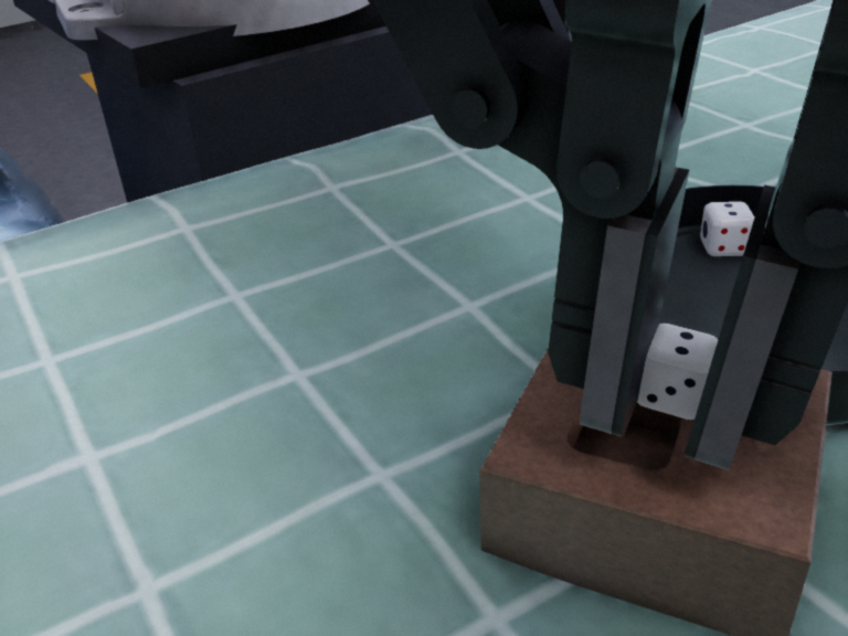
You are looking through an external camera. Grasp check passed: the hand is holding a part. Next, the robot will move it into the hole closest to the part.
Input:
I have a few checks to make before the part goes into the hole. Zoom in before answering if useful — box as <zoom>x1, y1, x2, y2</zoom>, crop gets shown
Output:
<zoom>510, 280, 810, 580</zoom>
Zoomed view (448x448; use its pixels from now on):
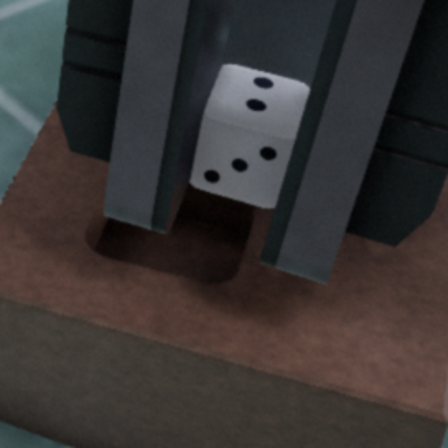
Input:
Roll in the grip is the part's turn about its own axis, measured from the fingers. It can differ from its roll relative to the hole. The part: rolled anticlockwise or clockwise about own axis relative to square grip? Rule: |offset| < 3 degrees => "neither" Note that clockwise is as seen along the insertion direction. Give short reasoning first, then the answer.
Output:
Across its bottom, its midline runs from x=190, y=161 to x=289, y=189
Square in the fingers, that would run from x=190, y=161 to x=289, y=190
So it's rolled about 1° anticlockwise
Answer: neither
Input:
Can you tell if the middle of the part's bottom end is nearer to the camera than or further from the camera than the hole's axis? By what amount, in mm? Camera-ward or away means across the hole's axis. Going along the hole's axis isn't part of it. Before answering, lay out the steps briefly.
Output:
Bottom at x=239, y=175, hole at x=171, y=220
Gap along the axis ≈ 5.8 mm
Pushed straight in, it lands at x=233, y=214
Its miss has a component of 14.9 px further from the camera
Scale that way ≈ 5.7 px/mm
Offset = 14.9 / 5.7 = 2.6 mm
Answer: further, 2.6 mm
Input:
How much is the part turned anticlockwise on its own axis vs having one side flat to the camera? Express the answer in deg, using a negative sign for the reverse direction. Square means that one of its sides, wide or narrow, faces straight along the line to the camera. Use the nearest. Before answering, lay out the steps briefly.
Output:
Across its bottom, its midline runs from x=190, y=161 to x=289, y=189
Square to the camera, that would run from x=189, y=162 to x=289, y=188
So it's rolled about 2° clockwise
Answer: -2
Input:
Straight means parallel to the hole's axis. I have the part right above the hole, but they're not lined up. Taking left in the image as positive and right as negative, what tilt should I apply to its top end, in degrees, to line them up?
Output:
5°
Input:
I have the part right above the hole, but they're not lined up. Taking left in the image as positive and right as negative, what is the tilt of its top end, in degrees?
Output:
-5°
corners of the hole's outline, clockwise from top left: x=118, y=158, x=262, y=192, x=232, y=290, x=77, y=249
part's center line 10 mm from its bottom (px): x=257, y=104
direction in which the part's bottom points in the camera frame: [-0.03, 0.82, 0.57]
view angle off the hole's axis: 49 degrees
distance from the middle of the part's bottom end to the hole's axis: 7.2 mm
